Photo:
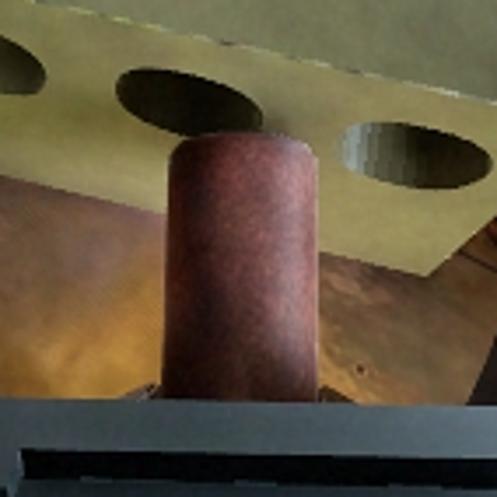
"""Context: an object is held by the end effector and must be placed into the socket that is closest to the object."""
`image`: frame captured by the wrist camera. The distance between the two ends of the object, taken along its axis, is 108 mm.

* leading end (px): (242, 141)
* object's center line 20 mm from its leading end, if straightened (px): (222, 227)
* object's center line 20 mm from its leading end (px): (241, 234)
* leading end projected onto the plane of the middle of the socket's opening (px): (247, 119)
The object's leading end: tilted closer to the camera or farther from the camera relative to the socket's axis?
closer
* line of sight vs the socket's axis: 64°
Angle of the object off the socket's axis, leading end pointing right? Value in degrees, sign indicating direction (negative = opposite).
-13
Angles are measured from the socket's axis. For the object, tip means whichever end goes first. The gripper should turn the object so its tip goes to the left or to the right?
So the tip goes to the right.
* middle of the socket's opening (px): (188, 108)
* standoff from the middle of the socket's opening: 5.5 mm
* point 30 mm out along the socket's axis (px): (152, 234)
